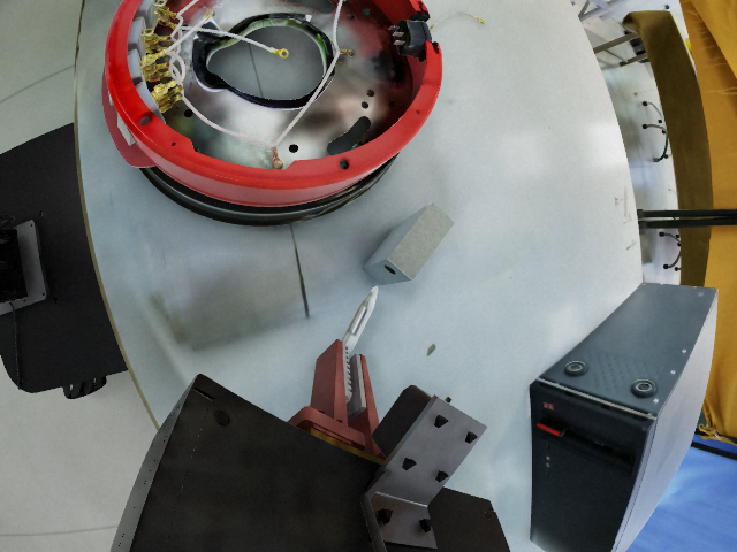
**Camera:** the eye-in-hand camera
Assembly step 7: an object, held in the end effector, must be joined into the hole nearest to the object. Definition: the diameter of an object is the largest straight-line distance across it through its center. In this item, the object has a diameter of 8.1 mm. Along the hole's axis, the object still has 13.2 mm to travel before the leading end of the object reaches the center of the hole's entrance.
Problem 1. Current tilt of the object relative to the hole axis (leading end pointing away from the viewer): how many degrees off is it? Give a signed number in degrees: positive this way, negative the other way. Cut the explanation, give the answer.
12

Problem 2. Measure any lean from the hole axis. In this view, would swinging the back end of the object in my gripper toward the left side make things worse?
No

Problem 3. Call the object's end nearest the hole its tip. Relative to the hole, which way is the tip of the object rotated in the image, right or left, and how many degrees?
Left, 10 degrees

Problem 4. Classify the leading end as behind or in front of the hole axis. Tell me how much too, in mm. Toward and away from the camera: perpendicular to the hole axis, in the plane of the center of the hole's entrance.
Hard to tell from this view: somewhere between 2.0 mm in front and 10.0 mm behind. I'd look again from closer, or from another side.

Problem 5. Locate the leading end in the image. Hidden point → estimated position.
(377, 286)

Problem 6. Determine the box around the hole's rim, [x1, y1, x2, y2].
[384, 265, 395, 274]

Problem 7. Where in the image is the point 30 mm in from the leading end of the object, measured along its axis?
(355, 328)

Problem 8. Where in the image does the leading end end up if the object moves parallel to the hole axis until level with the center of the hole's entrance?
(389, 269)
